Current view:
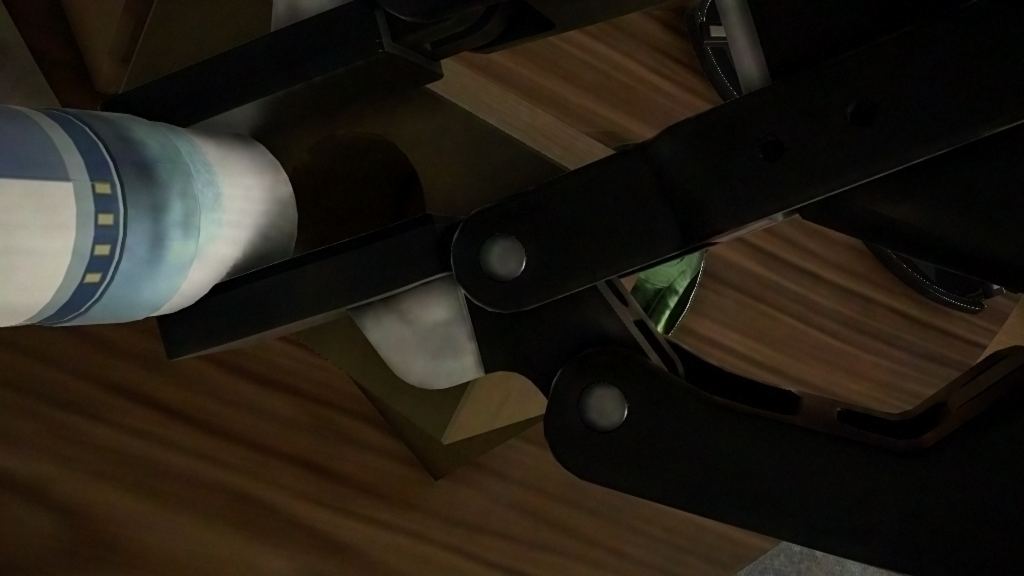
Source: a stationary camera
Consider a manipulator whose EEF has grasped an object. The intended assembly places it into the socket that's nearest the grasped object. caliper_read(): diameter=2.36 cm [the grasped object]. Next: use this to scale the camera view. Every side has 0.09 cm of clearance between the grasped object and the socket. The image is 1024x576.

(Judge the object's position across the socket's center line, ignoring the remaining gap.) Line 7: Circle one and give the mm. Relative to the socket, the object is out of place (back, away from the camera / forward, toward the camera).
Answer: Back, away from the camera, 1.7 mm
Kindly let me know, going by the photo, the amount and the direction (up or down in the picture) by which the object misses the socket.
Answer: Down, 1.4 mm
